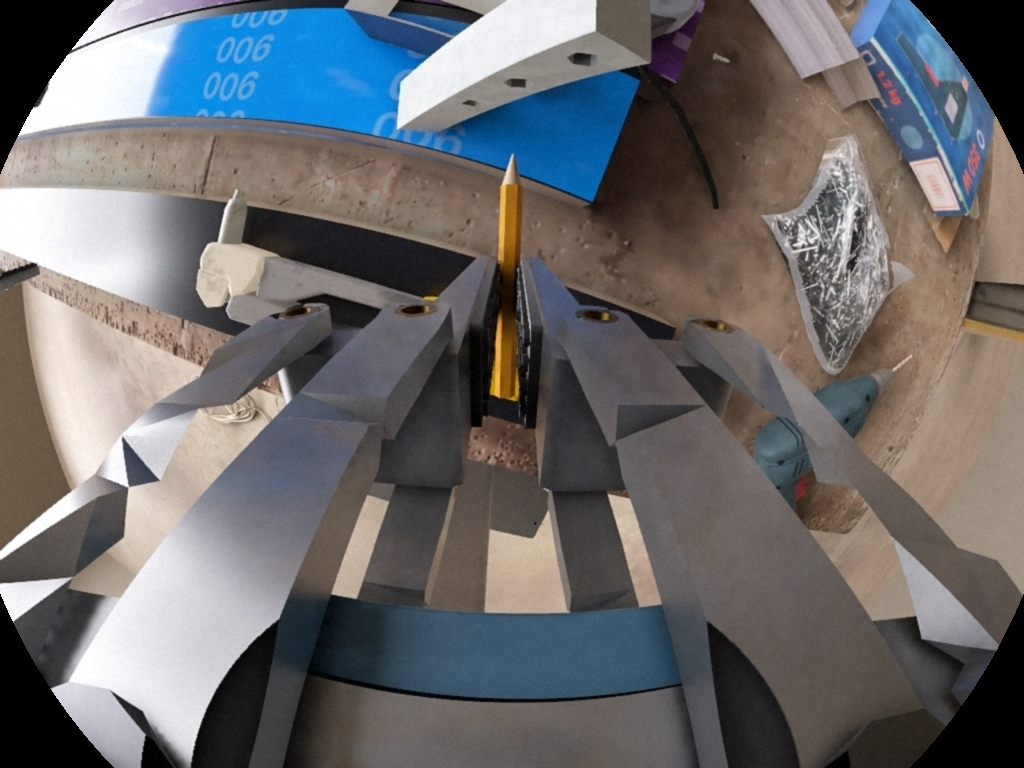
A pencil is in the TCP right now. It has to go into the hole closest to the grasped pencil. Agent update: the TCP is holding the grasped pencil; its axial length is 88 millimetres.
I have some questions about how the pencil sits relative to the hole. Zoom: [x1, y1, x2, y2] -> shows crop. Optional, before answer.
[400, 50, 640, 290]
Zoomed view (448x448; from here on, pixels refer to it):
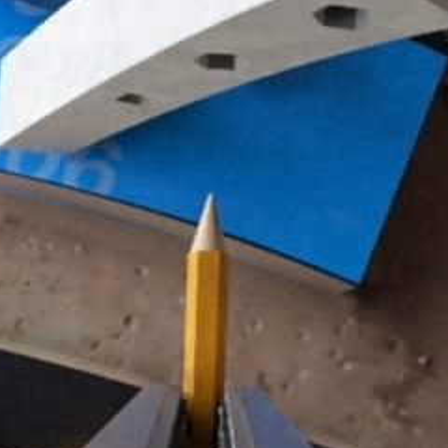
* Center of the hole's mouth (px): [220, 61]
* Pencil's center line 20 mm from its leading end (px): [207, 295]
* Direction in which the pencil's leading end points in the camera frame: [0.03, -0.95, -0.32]

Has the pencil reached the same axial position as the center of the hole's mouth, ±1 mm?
No
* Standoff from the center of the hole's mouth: 28.6 mm
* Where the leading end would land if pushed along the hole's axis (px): [219, 58]

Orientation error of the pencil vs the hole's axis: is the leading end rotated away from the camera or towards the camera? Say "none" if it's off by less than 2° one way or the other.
Away

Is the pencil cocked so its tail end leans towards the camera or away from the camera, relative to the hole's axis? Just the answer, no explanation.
Towards

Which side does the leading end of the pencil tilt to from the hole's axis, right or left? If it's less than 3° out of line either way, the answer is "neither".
neither
